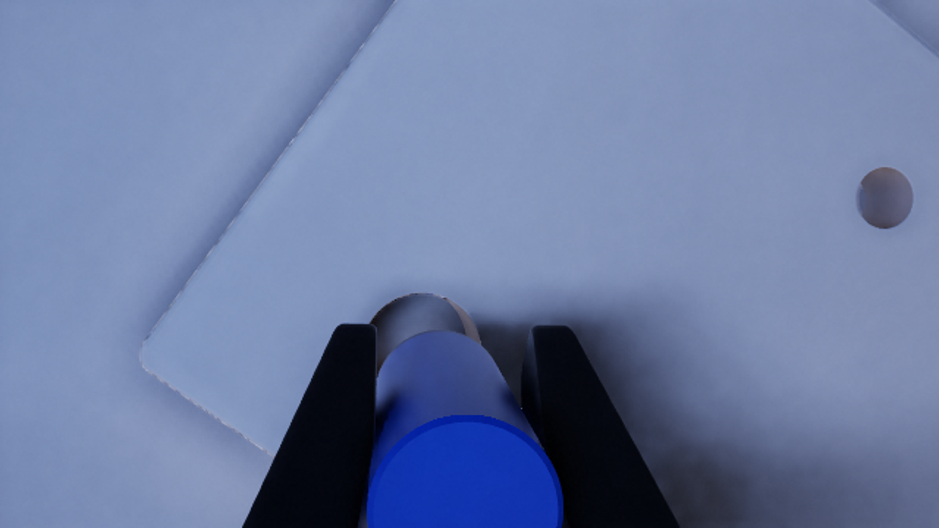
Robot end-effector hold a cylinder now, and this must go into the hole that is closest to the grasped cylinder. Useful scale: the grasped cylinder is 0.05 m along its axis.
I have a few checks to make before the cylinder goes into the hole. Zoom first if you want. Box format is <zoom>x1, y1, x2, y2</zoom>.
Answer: <zoom>310, 168, 670, 528</zoom>
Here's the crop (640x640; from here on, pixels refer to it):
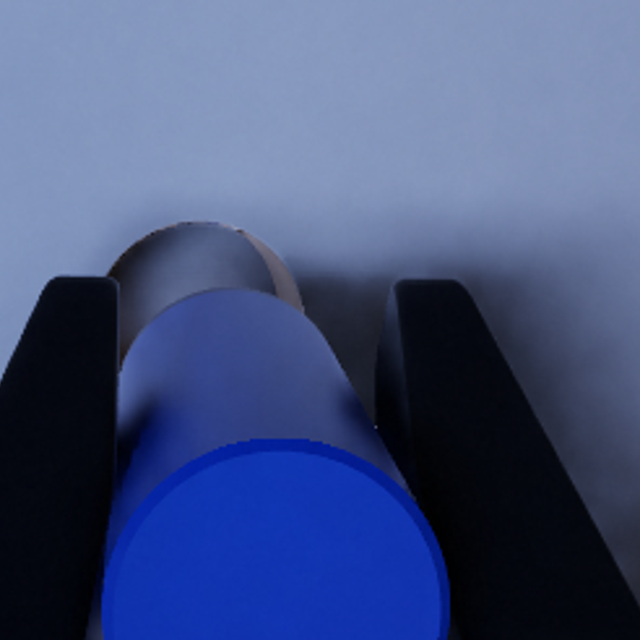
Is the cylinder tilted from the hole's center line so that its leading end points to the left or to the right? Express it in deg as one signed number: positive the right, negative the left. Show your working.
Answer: Leading end at (229, 397)
30 mm back along its center line: (251, 502)
If it were straight, that would be at (295, 477)
The difference has a component of 43.0 px to the left
At about 17.54 px/mm, that's 43.0 / 17.54 = 2.5 mm
Its tail end leans asin(2.5 / 30) = 5° that way, so its leading end points to the right
=> 5
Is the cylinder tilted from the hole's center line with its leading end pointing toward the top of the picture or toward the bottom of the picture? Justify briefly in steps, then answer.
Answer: Leading end at (229, 397)
30 mm back along its center line: (251, 502)
If it were straight, that would be at (295, 477)
The difference has a component of 24.1 px toward the bottom of the picture
At about 17.69 px/mm, that's 24.1 / 17.69 = 1.4 mm
Its tail end leans asin(1.4 / 30) = 3° that way, so its leading end points toward the top of the picture
=> up
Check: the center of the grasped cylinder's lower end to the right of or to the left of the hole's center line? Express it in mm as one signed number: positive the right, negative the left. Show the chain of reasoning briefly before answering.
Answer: Leading end at (229, 397), hole at (198, 329)
Gap along the axis ≈ 14.4 mm
Pushed straight in, it lands at (207, 370)
Its miss has a component of 8.4 px to the right
Scale that way ≈ 12.53 px/mm
Offset = 8.4 / 12.53 = 0.7 mm
=> 0.7
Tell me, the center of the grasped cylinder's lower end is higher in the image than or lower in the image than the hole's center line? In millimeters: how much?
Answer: 3.3 mm lower
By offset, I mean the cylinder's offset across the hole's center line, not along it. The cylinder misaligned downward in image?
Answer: Yes
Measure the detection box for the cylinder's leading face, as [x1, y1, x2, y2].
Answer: [117, 286, 341, 508]
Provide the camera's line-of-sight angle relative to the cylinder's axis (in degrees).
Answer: 11
